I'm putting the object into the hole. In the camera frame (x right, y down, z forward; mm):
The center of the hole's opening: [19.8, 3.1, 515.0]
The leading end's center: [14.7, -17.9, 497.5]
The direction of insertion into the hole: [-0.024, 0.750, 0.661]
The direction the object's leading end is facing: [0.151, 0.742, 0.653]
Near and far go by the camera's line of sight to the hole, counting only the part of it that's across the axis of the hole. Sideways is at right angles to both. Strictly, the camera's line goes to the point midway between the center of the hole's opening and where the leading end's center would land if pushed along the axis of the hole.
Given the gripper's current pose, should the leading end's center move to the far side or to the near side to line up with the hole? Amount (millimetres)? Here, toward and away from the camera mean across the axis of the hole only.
0.3 mm to the near side

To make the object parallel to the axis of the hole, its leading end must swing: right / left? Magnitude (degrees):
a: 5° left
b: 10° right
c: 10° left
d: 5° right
c

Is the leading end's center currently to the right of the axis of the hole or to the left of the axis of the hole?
Left
